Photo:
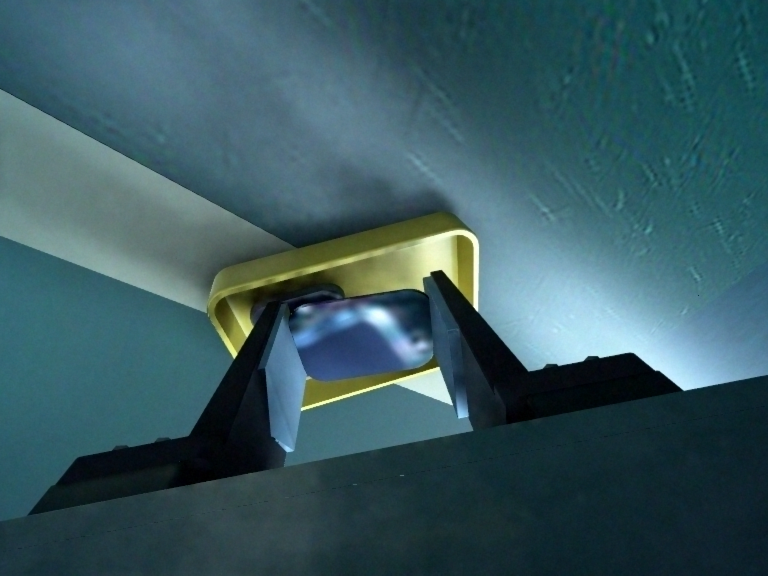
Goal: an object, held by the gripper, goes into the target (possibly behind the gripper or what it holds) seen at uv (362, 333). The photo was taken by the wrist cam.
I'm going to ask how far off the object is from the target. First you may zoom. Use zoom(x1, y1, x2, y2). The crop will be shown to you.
zoom(140, 70, 610, 540)
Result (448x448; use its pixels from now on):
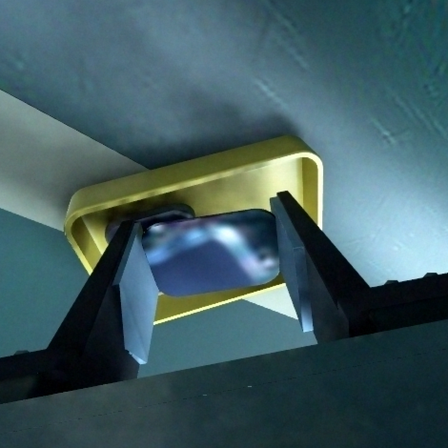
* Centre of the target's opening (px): (212, 251)
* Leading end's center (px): (214, 253)
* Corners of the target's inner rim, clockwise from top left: (62, 219), (318, 151), (317, 273), (127, 330)
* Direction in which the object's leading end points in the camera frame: [-0.11, -0.62, 0.77]
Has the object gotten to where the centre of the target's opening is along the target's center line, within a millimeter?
No
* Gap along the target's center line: 10.5 mm
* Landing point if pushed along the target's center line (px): (208, 234)
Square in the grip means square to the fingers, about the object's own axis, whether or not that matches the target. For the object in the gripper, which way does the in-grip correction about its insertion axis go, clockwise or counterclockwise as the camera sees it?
counterclockwise
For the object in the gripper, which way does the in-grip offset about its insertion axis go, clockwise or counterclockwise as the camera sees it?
clockwise
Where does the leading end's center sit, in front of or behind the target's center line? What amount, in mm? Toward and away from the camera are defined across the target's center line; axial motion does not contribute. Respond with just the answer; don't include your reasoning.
9.1 mm in front
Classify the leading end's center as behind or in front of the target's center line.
In front
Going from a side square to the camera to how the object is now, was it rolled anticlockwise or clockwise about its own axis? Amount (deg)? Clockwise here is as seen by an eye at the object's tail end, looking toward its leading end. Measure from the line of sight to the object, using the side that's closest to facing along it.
4.0 deg anticlockwise
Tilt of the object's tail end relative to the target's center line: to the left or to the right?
Left
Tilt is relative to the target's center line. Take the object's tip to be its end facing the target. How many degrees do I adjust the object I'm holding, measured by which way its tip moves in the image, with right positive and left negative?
-7.8°
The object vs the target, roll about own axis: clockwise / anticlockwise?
Clockwise
